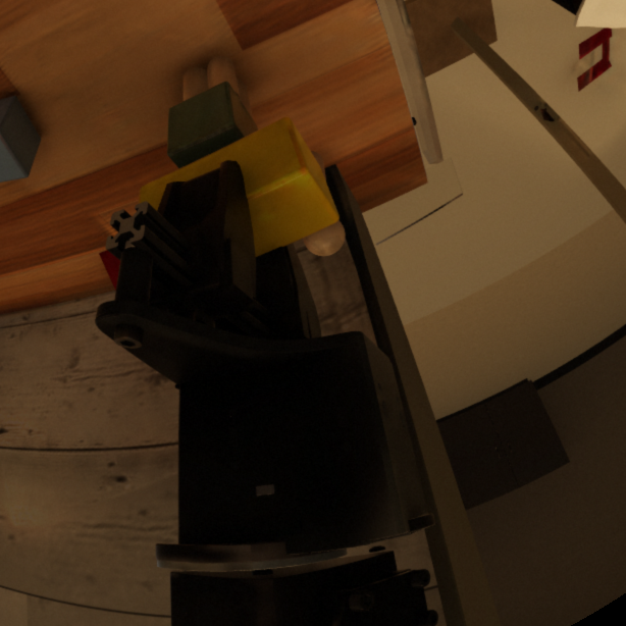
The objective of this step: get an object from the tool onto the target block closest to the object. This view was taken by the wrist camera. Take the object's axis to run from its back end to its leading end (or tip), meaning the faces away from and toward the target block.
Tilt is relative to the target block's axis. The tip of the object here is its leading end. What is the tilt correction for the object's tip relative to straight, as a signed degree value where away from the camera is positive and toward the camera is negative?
-3°
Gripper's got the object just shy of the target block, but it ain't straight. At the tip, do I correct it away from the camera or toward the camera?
Toward
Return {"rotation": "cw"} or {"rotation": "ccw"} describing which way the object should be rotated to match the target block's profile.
{"rotation": "cw"}
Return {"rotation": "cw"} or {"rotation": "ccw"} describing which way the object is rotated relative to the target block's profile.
{"rotation": "ccw"}
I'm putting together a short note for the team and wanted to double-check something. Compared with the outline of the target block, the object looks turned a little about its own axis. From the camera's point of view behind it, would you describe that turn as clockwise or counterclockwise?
Counterclockwise
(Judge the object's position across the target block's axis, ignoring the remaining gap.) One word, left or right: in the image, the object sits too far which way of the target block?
right
